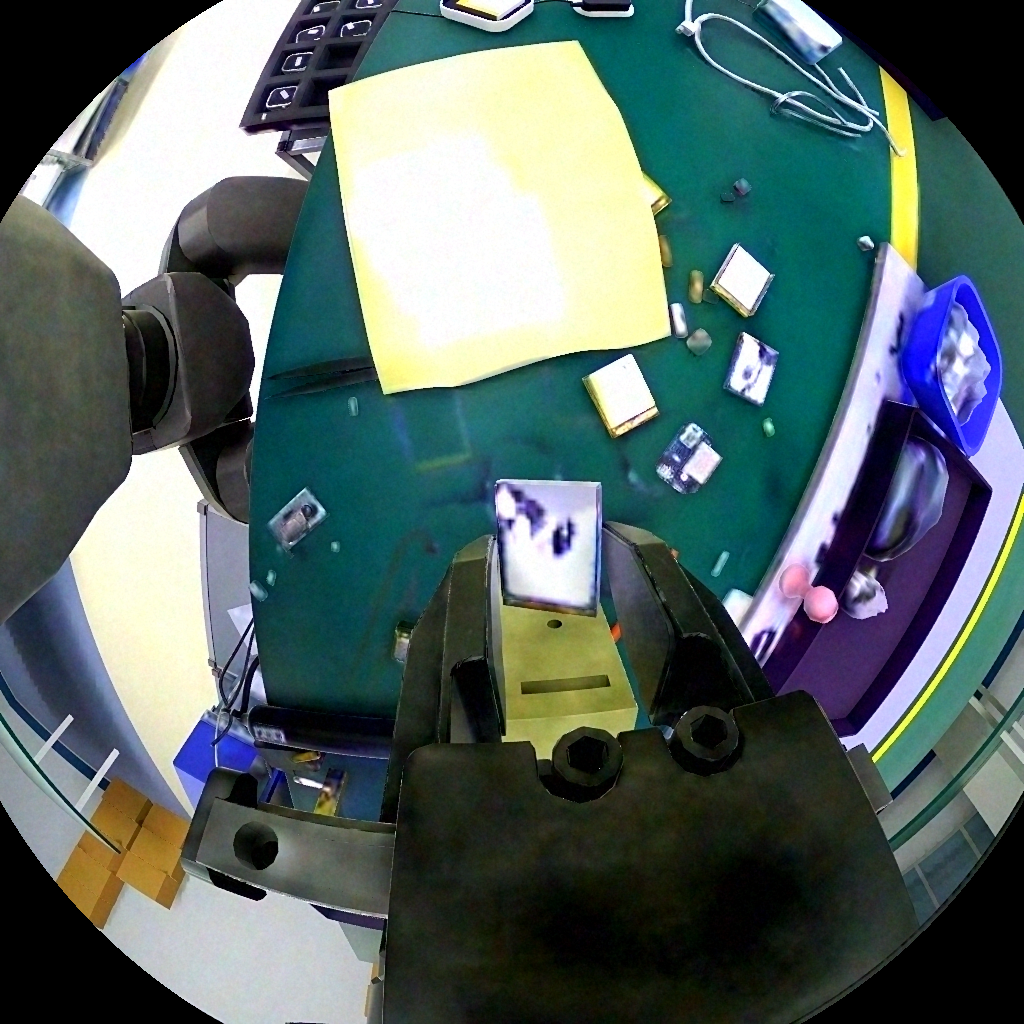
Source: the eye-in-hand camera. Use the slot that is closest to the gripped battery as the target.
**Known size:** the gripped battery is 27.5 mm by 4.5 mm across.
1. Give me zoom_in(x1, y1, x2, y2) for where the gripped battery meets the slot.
zoom_in(350, 420, 690, 760)
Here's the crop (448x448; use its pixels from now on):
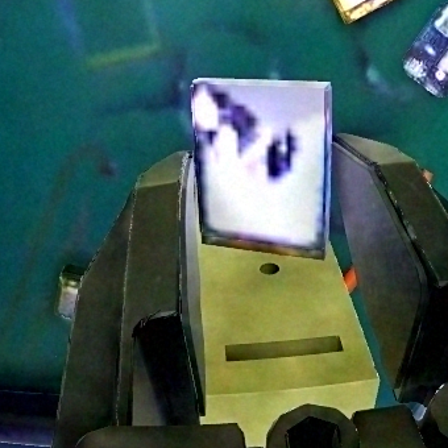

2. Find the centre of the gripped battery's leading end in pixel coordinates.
(263, 248)

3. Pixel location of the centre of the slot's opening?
(284, 348)

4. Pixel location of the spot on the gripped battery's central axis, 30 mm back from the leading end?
(260, 112)

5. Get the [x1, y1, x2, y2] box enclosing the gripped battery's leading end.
[200, 235, 327, 261]

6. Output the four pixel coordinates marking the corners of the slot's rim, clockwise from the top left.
(224, 345), (339, 334), (343, 351), (225, 361)

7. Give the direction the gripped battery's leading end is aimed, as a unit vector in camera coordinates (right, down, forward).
[0.05, 0.97, 0.25]

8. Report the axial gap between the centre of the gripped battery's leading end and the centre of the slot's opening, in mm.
31.2 mm

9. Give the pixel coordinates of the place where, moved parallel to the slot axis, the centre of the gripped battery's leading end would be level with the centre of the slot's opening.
(264, 350)

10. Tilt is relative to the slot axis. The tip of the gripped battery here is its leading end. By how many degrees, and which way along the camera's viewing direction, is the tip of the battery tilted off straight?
6° toward the camera

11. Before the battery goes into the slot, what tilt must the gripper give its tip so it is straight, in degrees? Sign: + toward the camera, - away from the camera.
-6°

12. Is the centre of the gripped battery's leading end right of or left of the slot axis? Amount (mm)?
left, 4.9 mm

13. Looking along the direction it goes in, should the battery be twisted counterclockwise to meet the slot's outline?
Yes.

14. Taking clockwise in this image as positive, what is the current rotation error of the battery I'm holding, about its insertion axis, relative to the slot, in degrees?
+23°

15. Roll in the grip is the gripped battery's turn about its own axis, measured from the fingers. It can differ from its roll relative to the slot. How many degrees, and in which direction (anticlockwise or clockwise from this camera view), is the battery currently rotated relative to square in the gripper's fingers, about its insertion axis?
24°, clockwise

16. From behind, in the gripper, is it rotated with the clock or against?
with

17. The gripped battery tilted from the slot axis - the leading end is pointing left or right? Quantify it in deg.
0 deg

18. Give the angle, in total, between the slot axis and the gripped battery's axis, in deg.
6 deg
